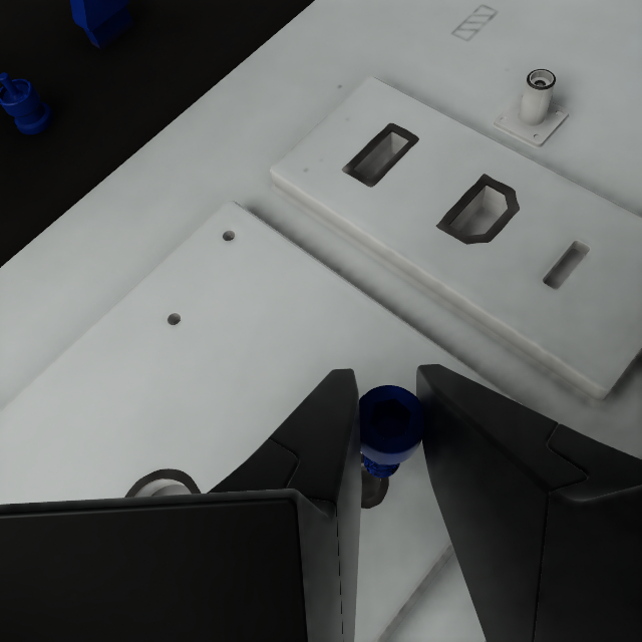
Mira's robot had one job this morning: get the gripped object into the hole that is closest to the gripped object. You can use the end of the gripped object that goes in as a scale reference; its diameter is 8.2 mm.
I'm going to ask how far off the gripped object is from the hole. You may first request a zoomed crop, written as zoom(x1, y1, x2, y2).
zoom(350, 400, 480, 530)
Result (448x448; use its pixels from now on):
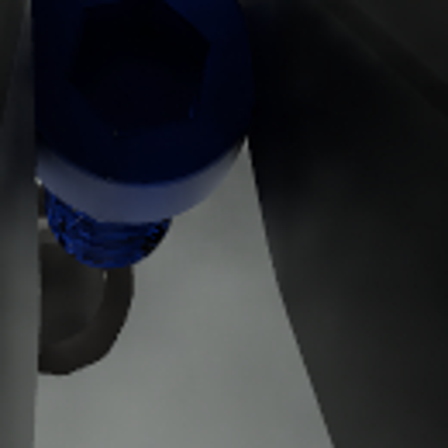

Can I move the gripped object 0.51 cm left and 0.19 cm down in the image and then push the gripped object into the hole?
Not yet. Swing the gripped object's tail end 5.1° left, pivoting on its bottom. Then make that move, and push it straight in.
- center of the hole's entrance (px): (41, 278)
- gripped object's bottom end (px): (107, 203)
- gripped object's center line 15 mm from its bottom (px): (121, 135)
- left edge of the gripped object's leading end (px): (42, 203)
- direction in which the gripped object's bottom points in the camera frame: [0.04, 0.46, 0.89]

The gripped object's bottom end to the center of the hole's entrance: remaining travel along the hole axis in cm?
Hard to tell when looking along the axis: about 0.80 to 2.40 cm. A look from the side would help.
